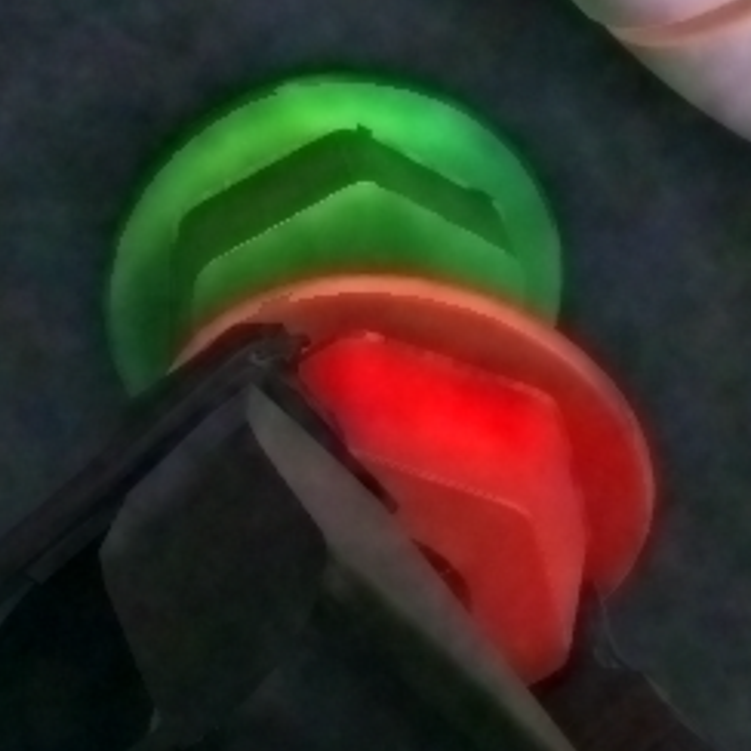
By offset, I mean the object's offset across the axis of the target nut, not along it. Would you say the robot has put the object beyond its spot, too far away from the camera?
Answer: Yes
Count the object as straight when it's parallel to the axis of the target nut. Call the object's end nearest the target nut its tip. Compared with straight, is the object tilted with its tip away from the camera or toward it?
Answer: It's tilted with its tip toward the camera.
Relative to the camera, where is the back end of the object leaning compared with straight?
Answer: Away from the camera
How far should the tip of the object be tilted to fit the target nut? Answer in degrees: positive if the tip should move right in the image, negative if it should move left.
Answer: -22°
